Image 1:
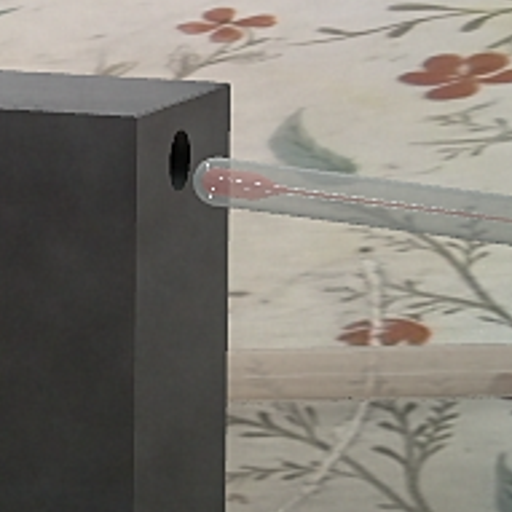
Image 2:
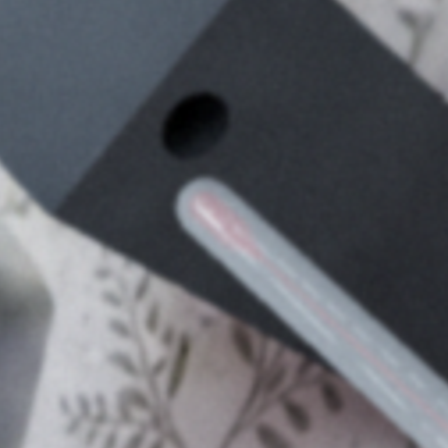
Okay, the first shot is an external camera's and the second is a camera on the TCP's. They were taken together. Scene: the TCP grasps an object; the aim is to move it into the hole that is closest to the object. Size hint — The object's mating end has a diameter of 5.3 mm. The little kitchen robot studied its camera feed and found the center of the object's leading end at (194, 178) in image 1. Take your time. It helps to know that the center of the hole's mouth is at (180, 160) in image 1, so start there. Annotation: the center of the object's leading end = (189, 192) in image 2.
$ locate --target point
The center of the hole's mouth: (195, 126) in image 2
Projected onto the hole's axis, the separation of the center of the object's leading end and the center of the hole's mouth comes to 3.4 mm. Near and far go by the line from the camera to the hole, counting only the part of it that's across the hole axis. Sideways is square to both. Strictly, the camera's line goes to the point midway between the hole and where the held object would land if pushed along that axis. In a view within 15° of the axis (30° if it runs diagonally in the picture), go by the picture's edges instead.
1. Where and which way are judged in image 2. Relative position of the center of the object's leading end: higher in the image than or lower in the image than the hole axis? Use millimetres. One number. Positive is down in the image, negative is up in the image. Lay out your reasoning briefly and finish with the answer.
Leading end at (189, 192), hole at (195, 126)
Gap along the axis ≈ 3.4 mm
Pushed straight in, it lands at (169, 172)
Its miss has a component of 51.6 px down in the image
Scale that way ≈ 11.03 px/mm
Offset = 51.6 / 11.03 = 4.7 mm
=> 4.7
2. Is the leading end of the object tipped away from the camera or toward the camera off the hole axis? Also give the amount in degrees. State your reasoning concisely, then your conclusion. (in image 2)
If it were straight, the object would be seen about 46° from end-on
It's seen about 50° from end-on
Its back end leans 50 - 46 = 4° away from the camera, so its leading end points toward the camera
=> toward, 4°
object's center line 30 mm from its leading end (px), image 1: (461, 214)
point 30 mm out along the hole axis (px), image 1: (443, 176)
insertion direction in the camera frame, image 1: [-0.93, -0.05, 0.36]
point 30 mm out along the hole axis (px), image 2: (390, 314)
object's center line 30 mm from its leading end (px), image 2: (403, 387)
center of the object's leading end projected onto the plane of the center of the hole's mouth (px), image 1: (164, 176)
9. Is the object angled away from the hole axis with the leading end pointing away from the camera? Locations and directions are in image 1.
no
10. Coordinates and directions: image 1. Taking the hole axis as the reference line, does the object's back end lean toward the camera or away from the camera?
away
